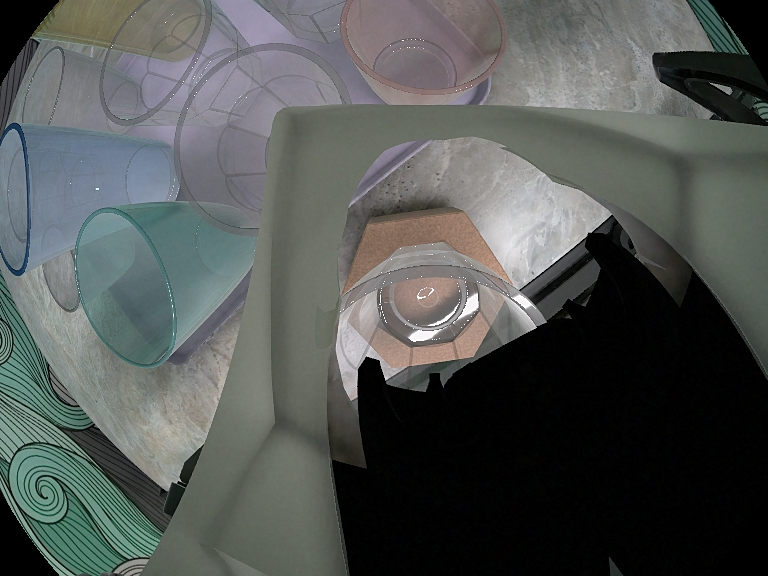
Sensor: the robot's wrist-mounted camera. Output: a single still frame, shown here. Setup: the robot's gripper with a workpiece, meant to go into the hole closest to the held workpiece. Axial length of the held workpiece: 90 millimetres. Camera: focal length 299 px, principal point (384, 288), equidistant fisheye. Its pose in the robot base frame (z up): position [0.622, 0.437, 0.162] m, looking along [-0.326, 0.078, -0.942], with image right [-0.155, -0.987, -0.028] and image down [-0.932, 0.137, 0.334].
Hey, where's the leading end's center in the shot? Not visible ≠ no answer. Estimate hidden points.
(427, 295)
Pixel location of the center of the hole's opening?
(426, 297)
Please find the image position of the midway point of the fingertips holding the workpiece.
(430, 350)
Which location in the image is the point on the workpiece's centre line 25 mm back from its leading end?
(429, 312)
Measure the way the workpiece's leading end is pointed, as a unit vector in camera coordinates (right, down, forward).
[0.11, -0.32, 0.94]
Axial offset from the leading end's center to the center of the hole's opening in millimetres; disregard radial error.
6.4 mm
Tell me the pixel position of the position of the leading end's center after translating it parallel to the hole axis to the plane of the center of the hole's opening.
(426, 291)
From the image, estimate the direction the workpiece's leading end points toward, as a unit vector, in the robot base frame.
[-0.02, -0.08, -1.00]
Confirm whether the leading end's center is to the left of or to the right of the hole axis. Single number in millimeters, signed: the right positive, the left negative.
1.2
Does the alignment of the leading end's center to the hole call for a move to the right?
No
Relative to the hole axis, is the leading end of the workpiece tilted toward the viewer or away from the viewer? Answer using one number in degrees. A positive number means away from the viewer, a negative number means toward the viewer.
2
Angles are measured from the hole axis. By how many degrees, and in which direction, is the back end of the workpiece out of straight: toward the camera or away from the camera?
2°, toward the camera
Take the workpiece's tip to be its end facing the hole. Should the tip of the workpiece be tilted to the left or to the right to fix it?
The tip should be tilted to the left.
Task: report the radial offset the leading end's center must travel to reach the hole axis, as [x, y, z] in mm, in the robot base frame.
[-3.7, 0.6, 0.0]
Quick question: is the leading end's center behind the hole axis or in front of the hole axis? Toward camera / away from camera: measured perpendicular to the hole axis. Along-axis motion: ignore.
In front
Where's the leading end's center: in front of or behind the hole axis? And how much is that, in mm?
3.5 mm in front
